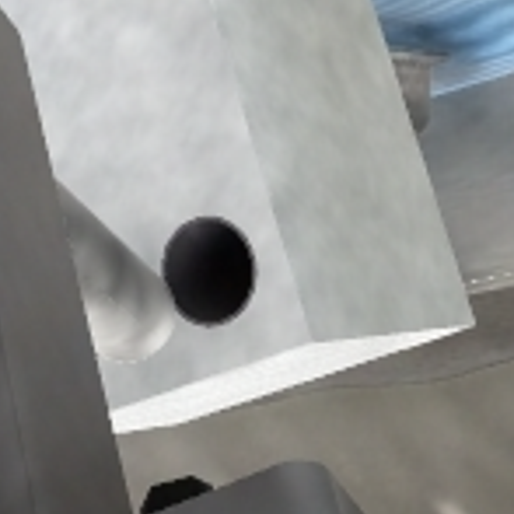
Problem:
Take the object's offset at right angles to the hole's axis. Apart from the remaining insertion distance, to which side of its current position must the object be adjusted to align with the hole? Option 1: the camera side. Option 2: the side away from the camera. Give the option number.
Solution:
2
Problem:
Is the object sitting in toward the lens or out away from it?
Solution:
in
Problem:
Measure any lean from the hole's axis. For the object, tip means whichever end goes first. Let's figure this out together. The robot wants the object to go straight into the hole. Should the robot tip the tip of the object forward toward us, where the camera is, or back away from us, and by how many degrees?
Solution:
Forward toward us, 13.3 degrees.
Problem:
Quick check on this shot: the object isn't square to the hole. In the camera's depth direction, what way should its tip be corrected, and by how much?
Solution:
Toward the camera, 13.3°
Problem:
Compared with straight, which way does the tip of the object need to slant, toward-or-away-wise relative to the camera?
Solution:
Toward the camera
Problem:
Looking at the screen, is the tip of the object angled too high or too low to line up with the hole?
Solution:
Too low
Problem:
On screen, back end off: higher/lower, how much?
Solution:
Higher, 22.0°
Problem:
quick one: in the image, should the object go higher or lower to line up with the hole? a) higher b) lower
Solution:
a
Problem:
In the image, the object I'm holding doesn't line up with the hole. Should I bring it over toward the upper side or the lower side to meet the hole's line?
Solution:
upper
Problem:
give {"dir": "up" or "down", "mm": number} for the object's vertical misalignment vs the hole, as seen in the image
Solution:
{"dir": "down", "mm": 4.7}
